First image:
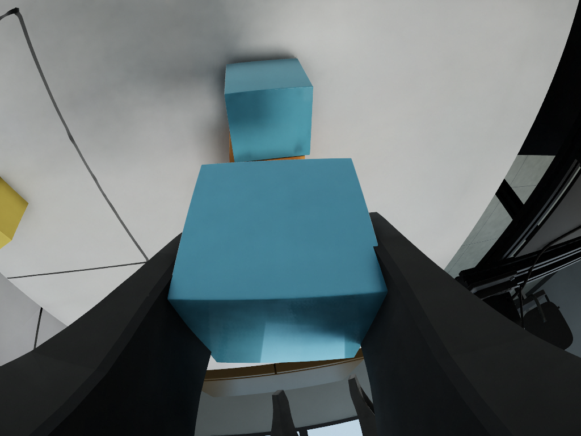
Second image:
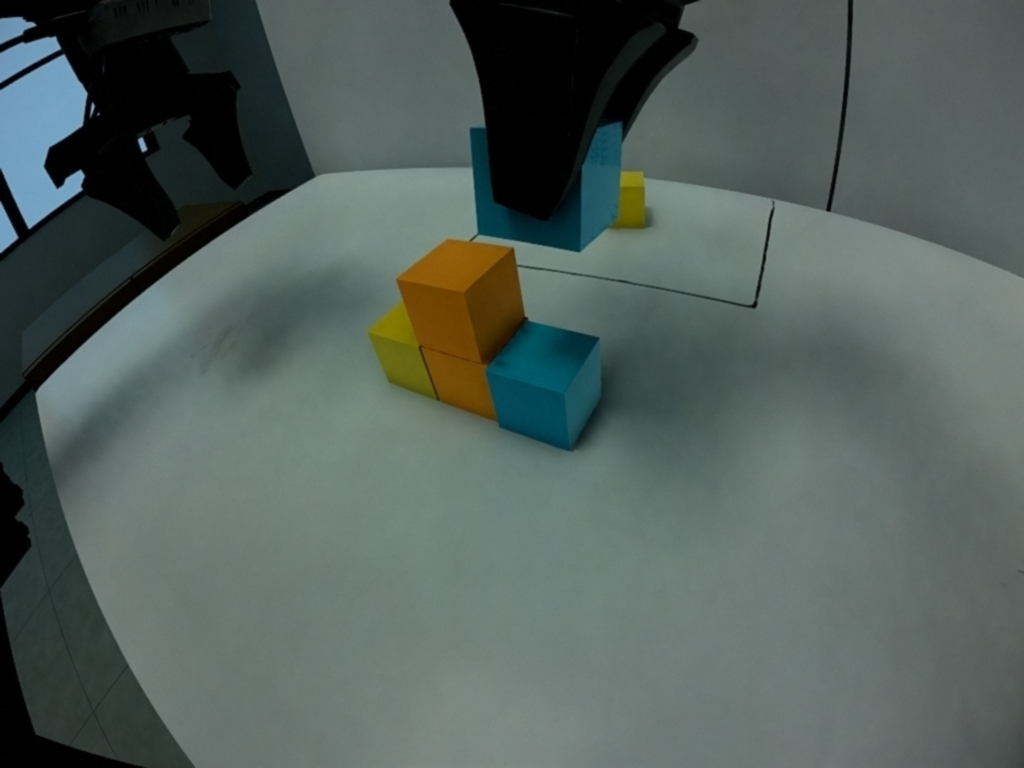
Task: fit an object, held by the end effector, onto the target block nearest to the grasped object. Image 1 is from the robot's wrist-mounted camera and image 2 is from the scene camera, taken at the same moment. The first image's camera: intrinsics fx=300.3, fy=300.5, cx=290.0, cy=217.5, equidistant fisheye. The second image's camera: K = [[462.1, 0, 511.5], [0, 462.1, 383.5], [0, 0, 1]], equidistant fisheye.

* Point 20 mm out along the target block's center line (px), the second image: (538, 318)
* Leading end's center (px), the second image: (551, 225)
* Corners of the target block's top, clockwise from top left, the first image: (223, 93), (313, 85), (310, 155), (234, 163)
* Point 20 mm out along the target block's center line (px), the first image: (276, 150)
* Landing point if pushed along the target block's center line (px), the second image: (564, 352)
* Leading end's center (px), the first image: (279, 213)
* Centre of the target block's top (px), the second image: (543, 353)
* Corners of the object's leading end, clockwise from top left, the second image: (477, 234), (529, 204), (618, 218), (579, 253)
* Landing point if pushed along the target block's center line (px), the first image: (261, 111)
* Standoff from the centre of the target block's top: 63.3 mm
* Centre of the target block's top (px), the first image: (270, 126)
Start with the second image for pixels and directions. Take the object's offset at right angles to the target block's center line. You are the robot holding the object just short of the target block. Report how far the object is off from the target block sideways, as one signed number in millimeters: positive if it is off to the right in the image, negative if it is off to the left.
+9.7 mm
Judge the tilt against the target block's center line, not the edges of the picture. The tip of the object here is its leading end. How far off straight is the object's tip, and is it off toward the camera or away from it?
4°, toward the camera
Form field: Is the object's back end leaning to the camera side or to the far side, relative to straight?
The back end leans 4° to the far side.
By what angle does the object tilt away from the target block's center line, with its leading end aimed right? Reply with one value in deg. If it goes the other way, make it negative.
-6
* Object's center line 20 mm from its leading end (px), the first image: (280, 268)
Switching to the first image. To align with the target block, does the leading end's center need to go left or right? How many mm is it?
3.1 mm right
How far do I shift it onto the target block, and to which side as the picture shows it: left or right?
3.1 mm to the right
